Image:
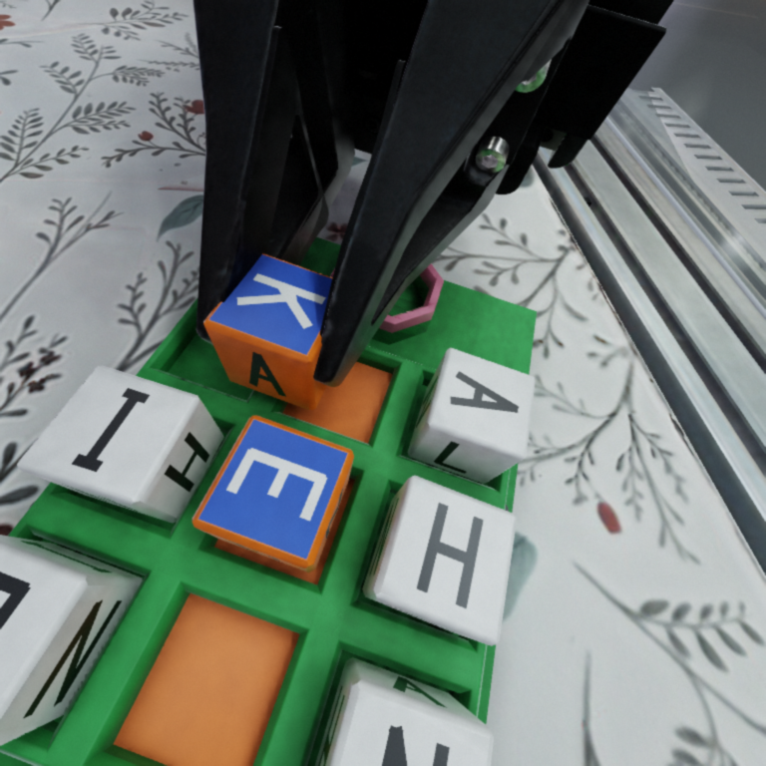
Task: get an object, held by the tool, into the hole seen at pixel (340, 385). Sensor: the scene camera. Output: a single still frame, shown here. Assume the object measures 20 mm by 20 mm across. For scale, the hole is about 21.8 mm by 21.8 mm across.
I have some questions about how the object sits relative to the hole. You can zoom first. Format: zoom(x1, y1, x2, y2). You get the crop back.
zoom(130, 190, 460, 520)
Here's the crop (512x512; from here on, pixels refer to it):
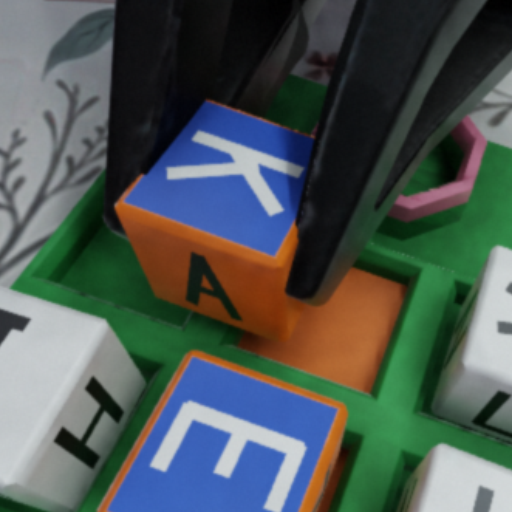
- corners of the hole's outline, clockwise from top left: (285, 222), (420, 268), (375, 397), (221, 342)
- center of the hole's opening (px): (327, 303)
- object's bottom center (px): (250, 266)

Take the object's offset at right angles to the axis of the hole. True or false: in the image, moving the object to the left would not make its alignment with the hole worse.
False

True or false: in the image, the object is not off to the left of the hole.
False
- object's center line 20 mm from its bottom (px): (235, 172)

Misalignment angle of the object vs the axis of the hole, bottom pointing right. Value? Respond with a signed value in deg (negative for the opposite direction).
1
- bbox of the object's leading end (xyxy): [150, 194, 340, 348]
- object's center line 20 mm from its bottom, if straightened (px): (237, 172)
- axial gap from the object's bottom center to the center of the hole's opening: 5 mm
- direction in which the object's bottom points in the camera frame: [-0.13, 0.49, 0.86]

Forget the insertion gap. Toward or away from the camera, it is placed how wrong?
Too far away from the camera

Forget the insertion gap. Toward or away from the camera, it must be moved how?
Toward the camera
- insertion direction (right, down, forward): [-0.14, 0.48, 0.86]

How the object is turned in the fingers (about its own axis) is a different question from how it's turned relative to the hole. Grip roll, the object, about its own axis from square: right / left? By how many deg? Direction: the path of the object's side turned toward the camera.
left, 1°
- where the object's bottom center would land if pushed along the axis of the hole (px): (253, 284)

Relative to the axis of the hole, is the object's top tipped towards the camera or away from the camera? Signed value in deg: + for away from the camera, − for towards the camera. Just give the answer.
0

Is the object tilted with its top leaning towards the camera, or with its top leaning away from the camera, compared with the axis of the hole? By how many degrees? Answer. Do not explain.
0°
